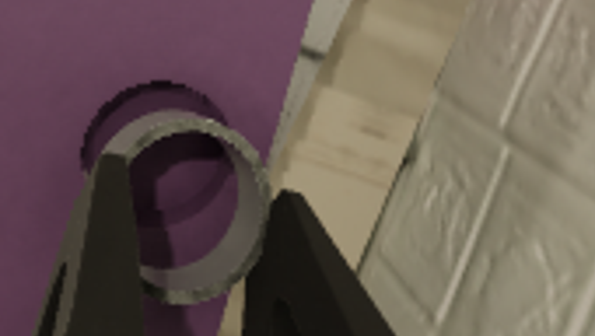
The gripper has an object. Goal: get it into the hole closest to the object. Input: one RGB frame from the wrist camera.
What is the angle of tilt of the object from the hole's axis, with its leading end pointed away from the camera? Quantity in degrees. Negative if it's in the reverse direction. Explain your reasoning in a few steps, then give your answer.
Leading end at [170, 194]
10 mm back along its center line: [187, 208]
If it were straight, that would be at [179, 223]
The difference has a component of 10.6 px closer to the camera
At about 6.09 px/mm, that's 10.6 / 6.09 = 1.7 mm
Its tail end leans asin(1.7 / 10) = 10° that way, so its leading end points farther from the camera
=> 10
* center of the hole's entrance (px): [157, 155]
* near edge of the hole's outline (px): [135, 85]
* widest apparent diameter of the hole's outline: 153 px
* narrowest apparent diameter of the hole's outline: 143 px
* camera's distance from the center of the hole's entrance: 15.9 cm
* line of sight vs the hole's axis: 24 deg
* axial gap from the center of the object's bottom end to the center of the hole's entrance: 16.1 mm
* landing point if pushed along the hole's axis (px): [158, 155]
